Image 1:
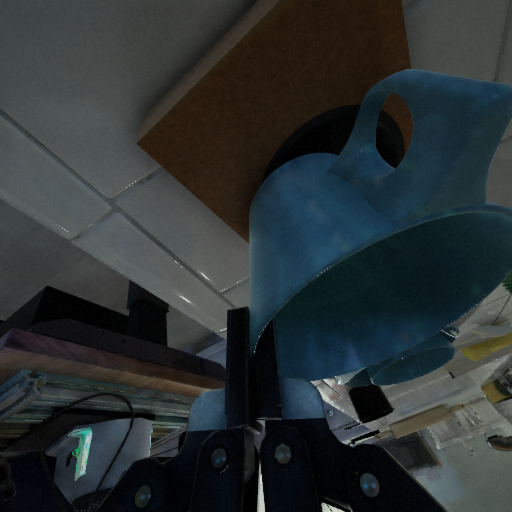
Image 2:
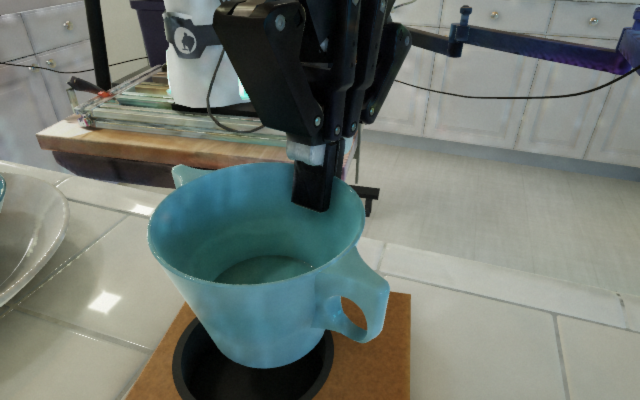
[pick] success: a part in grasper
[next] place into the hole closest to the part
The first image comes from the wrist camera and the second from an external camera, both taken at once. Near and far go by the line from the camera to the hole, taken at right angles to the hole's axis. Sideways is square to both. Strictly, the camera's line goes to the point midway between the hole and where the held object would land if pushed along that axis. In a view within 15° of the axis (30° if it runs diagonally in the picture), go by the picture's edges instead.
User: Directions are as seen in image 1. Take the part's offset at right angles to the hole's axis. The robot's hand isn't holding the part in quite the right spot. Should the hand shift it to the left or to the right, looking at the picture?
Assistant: It should shift it to the right.
